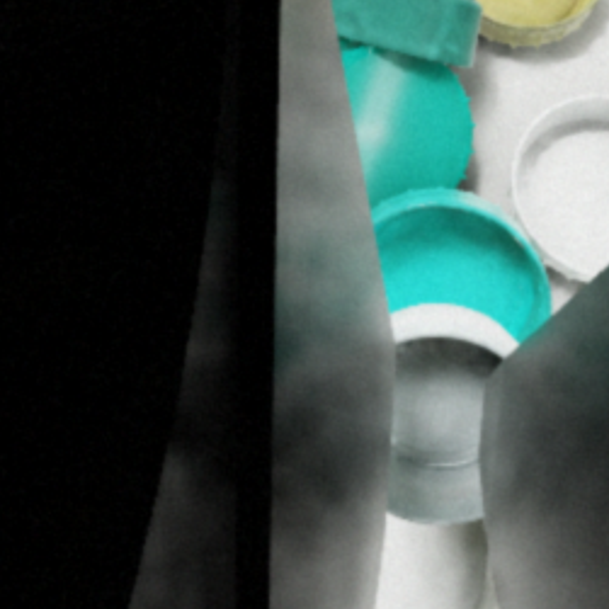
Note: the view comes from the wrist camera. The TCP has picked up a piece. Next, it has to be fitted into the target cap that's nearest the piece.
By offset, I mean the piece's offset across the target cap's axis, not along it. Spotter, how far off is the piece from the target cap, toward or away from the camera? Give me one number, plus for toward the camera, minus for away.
+5 mm
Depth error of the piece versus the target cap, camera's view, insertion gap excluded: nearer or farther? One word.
nearer
